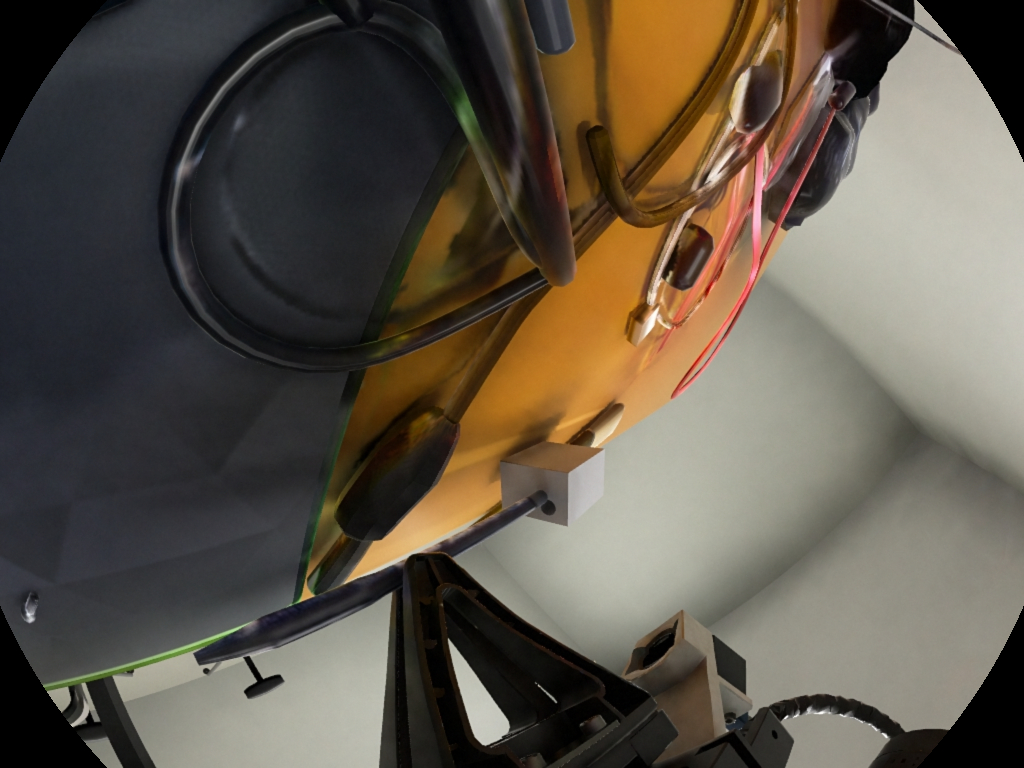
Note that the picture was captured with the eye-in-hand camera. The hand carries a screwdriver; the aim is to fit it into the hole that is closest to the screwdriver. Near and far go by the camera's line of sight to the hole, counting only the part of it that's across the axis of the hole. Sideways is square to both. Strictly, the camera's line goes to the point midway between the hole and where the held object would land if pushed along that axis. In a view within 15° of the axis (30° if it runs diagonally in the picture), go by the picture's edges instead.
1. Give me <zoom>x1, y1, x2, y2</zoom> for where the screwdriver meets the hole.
<zoom>490, 450, 590, 550</zoom>
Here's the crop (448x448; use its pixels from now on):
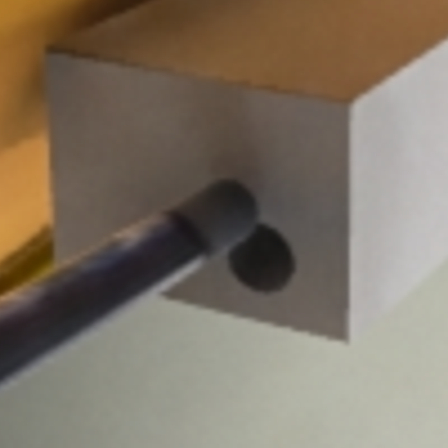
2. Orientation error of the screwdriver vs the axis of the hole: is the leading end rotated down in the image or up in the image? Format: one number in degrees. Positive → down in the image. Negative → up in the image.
+1
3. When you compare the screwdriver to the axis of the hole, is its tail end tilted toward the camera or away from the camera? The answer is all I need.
toward
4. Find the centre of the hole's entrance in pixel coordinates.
[259, 257]
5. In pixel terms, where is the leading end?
[228, 210]
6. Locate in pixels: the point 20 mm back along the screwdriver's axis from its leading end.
[136, 264]
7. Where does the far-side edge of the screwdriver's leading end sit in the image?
[205, 226]
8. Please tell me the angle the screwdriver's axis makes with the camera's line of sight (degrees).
31
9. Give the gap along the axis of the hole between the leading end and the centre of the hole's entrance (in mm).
2
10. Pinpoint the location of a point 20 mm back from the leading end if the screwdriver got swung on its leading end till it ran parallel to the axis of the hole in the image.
[122, 278]
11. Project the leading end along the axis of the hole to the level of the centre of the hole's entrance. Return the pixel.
[239, 203]
